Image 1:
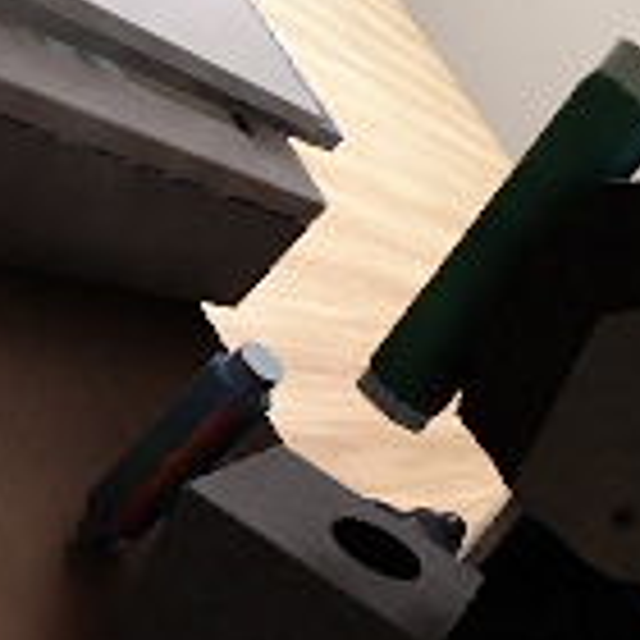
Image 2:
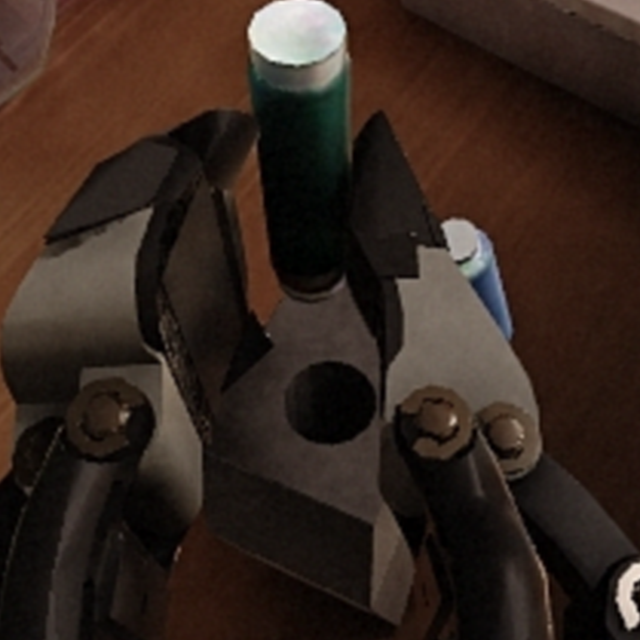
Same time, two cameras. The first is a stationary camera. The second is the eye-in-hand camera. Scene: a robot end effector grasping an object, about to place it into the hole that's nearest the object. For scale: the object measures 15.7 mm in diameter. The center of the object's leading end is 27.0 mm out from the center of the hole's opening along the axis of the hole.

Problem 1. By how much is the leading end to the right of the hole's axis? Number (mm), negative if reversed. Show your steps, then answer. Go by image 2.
Leading end at (311, 271), hole at (329, 401)
Gap along the axis ≈ 27.0 mm
Pushed straight in, it lands at (315, 350)
Its miss has a component of 12.5 px to the left
Scale that way ≈ 4.65 px/mm
Offset = 12.5 / 4.65 = 2.7 mm
Answer: -2.7

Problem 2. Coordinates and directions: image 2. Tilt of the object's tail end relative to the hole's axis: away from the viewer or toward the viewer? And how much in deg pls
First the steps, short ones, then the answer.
If it were straight, the object would be seen about 39° from end-on
It's seen about 31° from end-on
Its tail end leans 39 - 31 = 8° toward the viewer, so its leading end points away from the viewer
Answer: 8 degrees toward

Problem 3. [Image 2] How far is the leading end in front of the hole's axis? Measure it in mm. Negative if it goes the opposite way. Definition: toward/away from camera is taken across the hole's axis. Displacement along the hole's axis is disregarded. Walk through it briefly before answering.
Image 2: leading end at (311, 271), hole at (329, 401)
Image 1: leading end at (389, 406), hole at (377, 548)
Let g be the gap along the axis, d the offset away from image 2's camera, and s the offset to the right in image 2
s ≈ -2.7 mm
In image 2 it looks 24.7 mm out along the axis: 0.52 g + 0.85 d + 0.01 s = 24.7
In image 1 it looks 21.9 mm out along the axis: 0.92 g - 0.14 d + 0.38 s = 21.9
Solving: g = 26.8 mm, d = 12.7 mm
Answer: -12.7

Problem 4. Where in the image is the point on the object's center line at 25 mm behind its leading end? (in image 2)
(307, 199)

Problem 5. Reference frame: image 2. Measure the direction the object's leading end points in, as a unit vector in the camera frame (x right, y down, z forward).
[0.00, 0.68, 0.74]

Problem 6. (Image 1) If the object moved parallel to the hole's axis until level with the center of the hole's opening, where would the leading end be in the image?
(318, 531)
